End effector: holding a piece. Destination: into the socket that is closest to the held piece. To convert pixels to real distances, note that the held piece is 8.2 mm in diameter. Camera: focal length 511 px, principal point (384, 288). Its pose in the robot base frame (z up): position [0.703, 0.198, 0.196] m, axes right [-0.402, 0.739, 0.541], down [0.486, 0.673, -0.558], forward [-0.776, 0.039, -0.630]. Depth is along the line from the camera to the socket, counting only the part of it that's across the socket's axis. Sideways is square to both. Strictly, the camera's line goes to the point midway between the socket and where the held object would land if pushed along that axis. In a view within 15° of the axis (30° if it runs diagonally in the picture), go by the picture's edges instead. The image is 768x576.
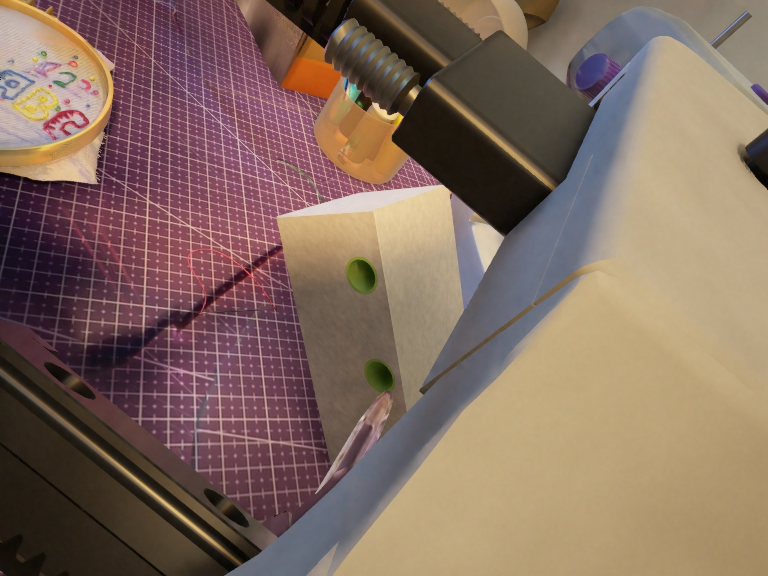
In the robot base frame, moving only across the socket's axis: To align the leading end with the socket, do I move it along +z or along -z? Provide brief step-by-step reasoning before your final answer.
Move toward the bottom of the picture ≈ -6.7 mm, along [0.23, 0.97, 0.00]
Move to the far side ≈ 2.2 mm, along [0.00, 0.00, -1.00]
z: -6.7 × 0.0 + 2.2 × -1.0 = -2.2 mm
Answer: -z

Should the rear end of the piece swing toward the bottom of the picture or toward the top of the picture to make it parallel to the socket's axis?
Up

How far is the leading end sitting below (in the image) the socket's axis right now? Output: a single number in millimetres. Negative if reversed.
6.7

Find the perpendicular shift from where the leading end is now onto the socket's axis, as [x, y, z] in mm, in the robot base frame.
[-1.6, -6.5, -2.2]

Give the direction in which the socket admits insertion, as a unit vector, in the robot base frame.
[-0.97, 0.23, 0.00]

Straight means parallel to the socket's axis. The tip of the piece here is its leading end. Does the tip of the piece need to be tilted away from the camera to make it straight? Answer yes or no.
no

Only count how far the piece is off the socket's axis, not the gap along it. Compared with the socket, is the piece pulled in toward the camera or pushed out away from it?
Pulled in

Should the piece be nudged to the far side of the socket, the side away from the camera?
Yes

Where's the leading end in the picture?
(389, 392)

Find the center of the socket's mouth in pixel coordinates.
(379, 376)

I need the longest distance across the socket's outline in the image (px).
32

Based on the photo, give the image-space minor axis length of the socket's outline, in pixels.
22

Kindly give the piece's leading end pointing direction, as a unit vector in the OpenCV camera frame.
[0.37, -0.48, 0.79]

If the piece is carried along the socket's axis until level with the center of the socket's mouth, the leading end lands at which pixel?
(394, 388)
